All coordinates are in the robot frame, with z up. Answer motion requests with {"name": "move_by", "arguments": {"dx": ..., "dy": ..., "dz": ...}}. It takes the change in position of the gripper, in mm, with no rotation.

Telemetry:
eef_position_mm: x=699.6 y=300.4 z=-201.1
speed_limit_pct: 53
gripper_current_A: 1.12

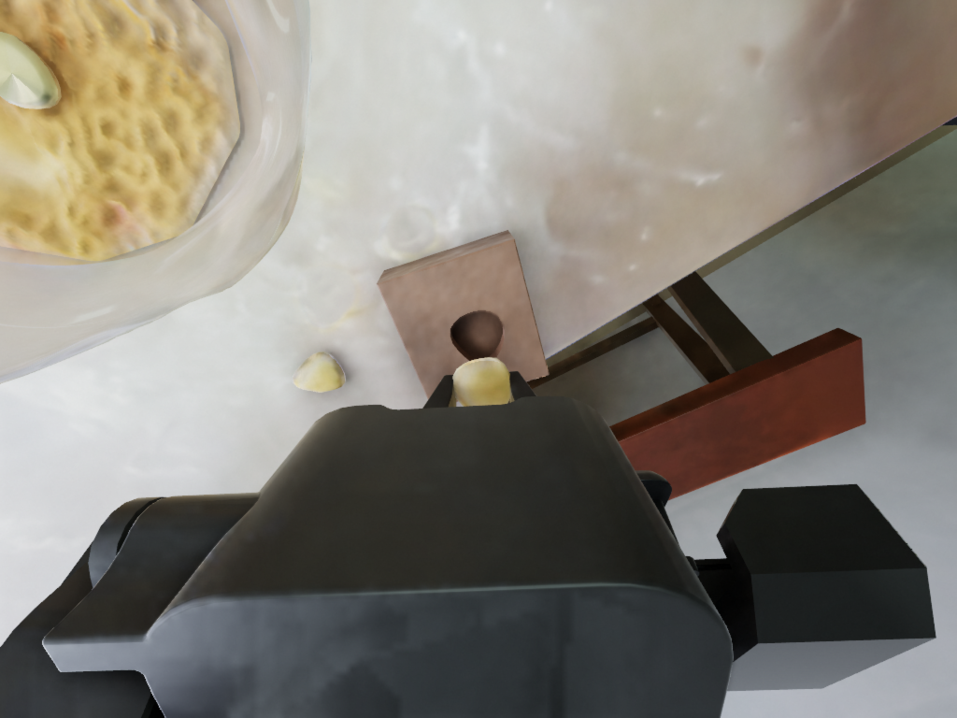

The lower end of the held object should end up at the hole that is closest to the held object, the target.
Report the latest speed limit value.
53%
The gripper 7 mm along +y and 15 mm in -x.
{"name": "move_by", "arguments": {"dx": -15.0, "dy": 7.0, "dz": 0.0}}
